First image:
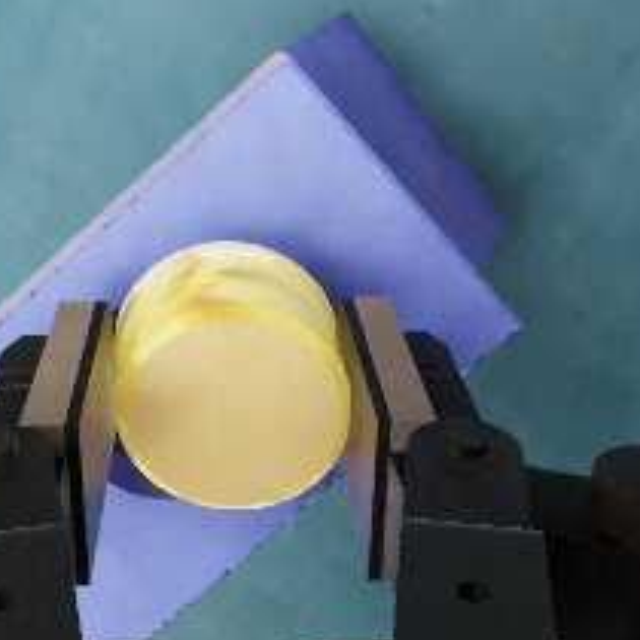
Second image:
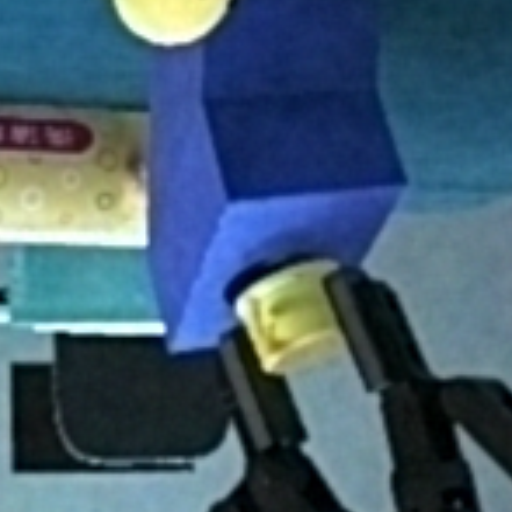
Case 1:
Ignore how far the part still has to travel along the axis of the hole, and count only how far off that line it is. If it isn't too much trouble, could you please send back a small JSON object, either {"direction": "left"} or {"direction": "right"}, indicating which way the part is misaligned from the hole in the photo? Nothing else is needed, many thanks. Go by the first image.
{"direction": "right"}
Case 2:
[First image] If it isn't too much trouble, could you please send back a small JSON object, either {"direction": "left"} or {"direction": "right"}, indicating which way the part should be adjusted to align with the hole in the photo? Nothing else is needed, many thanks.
{"direction": "left"}
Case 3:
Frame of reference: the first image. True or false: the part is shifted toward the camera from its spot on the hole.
True
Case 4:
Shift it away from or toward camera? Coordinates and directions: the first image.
Away
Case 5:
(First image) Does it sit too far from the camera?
No.
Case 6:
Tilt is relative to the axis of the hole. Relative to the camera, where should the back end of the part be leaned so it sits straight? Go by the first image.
Toward the camera
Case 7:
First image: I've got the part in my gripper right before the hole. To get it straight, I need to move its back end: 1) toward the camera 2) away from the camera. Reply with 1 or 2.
1
